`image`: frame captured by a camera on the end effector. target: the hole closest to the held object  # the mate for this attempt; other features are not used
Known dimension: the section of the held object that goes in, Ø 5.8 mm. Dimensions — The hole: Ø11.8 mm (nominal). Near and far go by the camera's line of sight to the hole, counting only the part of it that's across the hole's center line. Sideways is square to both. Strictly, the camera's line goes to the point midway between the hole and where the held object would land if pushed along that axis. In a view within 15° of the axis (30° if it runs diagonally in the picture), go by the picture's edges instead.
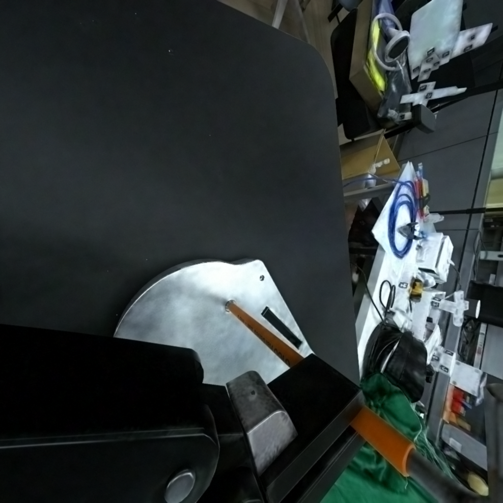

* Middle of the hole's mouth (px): (230,306)
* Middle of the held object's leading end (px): (228,303)
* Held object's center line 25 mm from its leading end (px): (237,311)
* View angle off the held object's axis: 26°
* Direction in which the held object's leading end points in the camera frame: [-0.46, 0.00, 0.89]
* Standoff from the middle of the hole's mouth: 1 mm
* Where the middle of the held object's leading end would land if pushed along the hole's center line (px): (228,303)
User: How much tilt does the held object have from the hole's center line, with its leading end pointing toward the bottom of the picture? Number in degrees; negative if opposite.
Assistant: 0
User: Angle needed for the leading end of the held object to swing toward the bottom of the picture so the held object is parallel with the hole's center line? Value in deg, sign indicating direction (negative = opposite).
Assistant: 0
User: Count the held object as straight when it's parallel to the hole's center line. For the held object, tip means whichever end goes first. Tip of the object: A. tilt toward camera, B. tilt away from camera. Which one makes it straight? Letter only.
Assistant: A
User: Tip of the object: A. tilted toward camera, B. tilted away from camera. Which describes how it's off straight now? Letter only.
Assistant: B
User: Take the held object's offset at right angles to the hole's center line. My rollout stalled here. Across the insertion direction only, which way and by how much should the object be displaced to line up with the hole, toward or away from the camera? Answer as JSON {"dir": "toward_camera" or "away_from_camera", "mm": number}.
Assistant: {"dir": "away_from_camera", "mm": 4}
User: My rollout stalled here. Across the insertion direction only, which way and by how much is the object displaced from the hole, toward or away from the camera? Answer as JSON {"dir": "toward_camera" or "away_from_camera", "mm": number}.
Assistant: {"dir": "toward_camera", "mm": 4}
